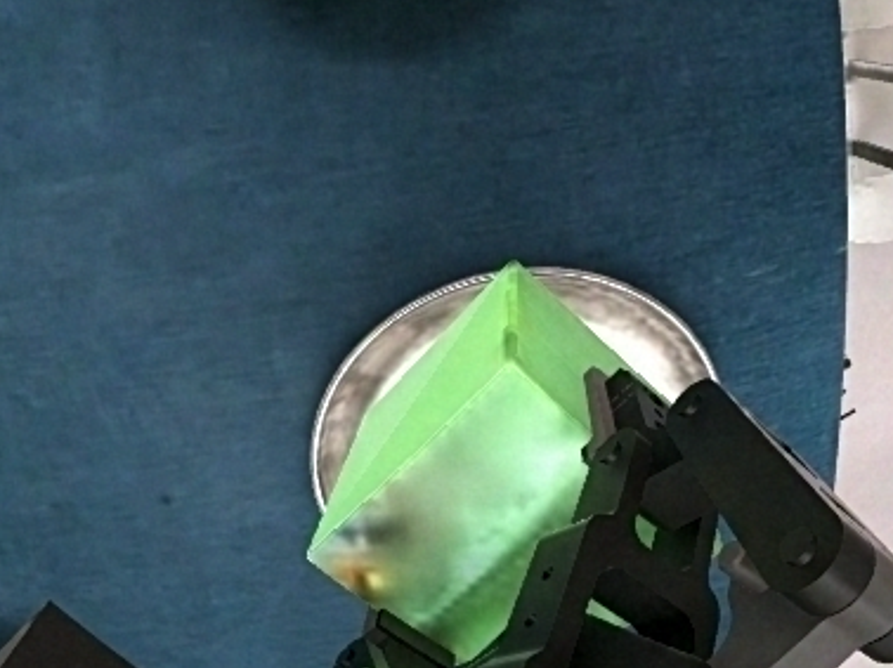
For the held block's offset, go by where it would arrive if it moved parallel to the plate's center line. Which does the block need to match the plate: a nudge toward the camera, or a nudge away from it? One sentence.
It needs a nudge away from the camera.
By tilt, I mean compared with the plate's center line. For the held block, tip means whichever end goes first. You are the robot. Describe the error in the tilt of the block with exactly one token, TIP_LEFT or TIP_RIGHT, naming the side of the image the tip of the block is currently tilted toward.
TIP_RIGHT
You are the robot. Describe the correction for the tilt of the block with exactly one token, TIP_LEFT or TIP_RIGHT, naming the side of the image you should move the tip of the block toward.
TIP_LEFT
